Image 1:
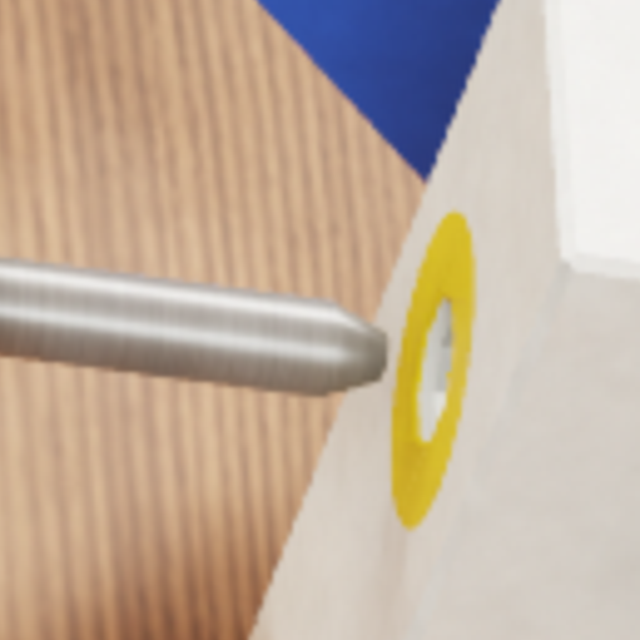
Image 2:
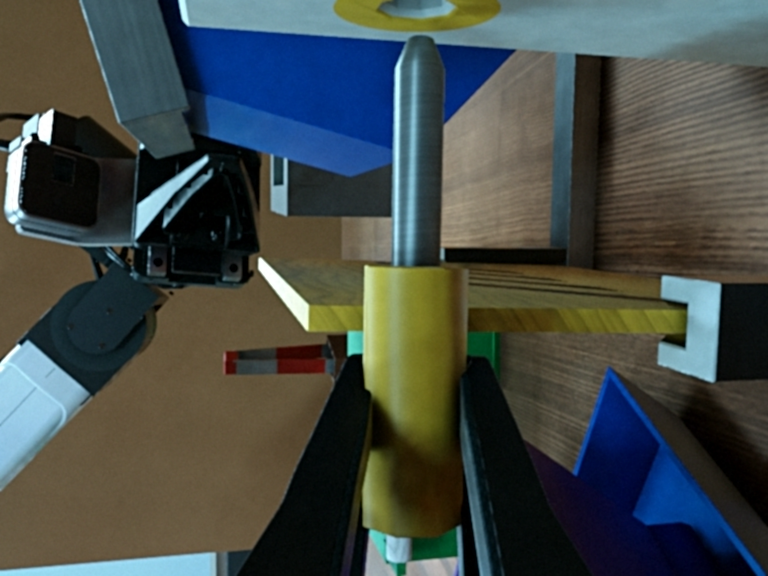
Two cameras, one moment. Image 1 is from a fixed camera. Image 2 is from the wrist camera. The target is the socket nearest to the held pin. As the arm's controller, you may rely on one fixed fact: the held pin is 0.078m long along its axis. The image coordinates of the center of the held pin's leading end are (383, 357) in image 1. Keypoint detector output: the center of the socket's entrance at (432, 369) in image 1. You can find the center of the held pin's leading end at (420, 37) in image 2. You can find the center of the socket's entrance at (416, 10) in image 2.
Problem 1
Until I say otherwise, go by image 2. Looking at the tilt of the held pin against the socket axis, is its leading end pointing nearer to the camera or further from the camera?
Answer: Further
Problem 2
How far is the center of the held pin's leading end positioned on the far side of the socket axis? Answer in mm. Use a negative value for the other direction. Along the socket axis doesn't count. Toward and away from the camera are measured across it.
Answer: 2.0
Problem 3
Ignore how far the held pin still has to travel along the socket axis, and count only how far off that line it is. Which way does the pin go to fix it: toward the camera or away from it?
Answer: Toward the camera, 2.0 mm.
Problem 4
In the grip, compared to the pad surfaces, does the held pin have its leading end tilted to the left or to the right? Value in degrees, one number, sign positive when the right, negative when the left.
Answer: 0
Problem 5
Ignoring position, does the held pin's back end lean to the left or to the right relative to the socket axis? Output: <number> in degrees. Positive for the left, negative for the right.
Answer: 0
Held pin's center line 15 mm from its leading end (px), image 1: (203, 333)
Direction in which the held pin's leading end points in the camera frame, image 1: [0.98, 0.12, 0.17]
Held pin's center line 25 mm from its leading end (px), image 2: (417, 196)
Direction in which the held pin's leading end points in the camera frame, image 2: [0.02, -1.00, -0.06]
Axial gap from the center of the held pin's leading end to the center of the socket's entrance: 3.7 mm
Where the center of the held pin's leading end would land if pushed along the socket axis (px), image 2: (421, 14)
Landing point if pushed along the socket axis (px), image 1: (427, 363)
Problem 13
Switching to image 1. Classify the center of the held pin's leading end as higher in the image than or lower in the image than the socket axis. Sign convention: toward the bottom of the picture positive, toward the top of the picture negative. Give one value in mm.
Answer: -0.4
